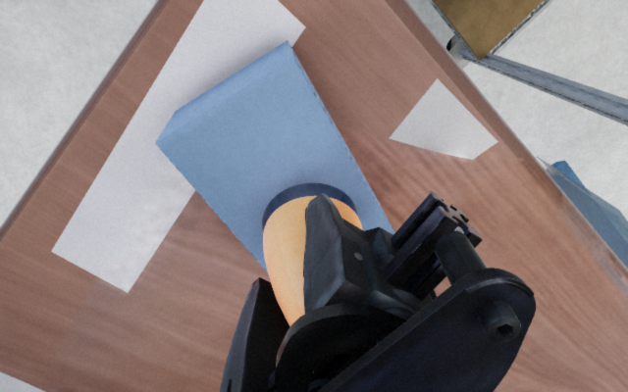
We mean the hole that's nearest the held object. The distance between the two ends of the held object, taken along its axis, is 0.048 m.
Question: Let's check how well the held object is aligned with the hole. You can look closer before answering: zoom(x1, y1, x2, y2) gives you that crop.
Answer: zoom(220, 120, 420, 320)
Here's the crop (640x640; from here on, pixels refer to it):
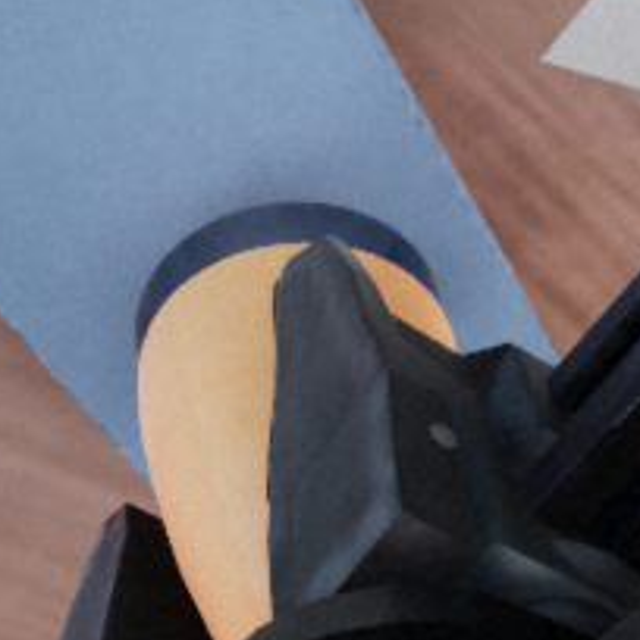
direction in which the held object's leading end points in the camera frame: [-0.10, -0.51, 0.86]
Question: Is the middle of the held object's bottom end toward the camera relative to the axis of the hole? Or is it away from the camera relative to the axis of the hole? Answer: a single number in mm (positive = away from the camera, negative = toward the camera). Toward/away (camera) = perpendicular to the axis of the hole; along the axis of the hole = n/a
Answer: -3.7
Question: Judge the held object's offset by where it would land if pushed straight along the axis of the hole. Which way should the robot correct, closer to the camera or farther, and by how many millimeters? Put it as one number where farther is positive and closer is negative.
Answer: +3.7 mm
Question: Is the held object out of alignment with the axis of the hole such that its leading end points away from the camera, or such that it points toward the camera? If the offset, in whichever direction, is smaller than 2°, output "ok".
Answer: ok
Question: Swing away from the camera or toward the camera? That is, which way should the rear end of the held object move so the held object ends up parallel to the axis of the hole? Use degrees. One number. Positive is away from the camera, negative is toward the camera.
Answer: -1
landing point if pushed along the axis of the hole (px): [285, 310]
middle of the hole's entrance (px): [290, 334]
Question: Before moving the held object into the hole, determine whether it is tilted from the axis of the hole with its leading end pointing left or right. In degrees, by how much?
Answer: right, 1°
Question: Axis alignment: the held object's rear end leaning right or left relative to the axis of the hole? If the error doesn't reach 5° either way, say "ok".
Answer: ok
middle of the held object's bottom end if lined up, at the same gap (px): [302, 394]
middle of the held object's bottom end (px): [296, 369]
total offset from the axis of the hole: 3.7 mm
